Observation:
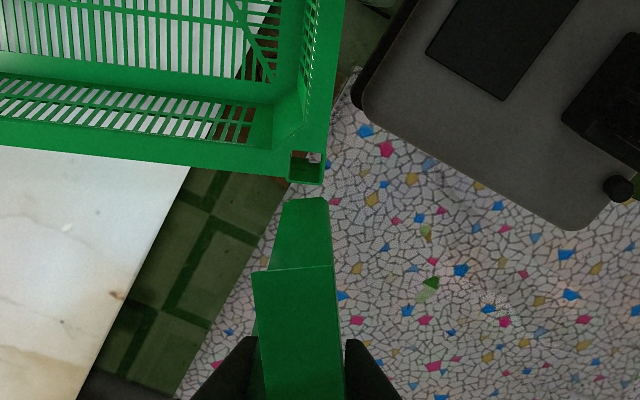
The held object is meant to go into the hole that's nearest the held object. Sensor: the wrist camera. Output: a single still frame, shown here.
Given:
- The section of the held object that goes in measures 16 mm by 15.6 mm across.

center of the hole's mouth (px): (305, 166)
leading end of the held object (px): (308, 214)
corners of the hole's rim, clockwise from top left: (291, 149), (324, 153), (320, 183), (287, 179)
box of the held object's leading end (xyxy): [289, 196, 327, 232]
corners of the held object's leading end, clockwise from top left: (289, 199), (324, 196), (327, 229), (293, 232)
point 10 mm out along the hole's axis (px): (305, 174)
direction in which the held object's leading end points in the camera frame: [-0.01, -0.24, 0.97]
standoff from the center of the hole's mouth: 29.2 mm
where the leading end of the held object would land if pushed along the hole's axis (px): (310, 187)
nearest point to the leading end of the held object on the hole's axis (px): (303, 192)
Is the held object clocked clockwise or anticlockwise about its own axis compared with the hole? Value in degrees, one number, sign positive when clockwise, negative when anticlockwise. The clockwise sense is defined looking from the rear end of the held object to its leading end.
-12
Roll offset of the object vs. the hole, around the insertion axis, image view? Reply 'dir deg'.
ccw 12
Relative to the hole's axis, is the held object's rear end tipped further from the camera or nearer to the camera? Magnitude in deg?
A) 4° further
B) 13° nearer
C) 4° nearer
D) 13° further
B
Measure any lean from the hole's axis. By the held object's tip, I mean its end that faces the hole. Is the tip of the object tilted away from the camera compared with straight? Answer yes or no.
yes
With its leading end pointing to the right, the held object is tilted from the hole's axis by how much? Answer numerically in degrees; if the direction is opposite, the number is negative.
0
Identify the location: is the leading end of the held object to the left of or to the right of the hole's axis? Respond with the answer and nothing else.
right
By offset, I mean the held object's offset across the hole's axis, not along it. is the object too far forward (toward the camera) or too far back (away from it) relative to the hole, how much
too far back, 10.9 mm
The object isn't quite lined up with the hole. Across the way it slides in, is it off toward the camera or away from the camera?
away
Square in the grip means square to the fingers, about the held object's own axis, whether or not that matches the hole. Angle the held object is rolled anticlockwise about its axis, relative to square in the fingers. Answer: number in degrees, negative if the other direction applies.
7
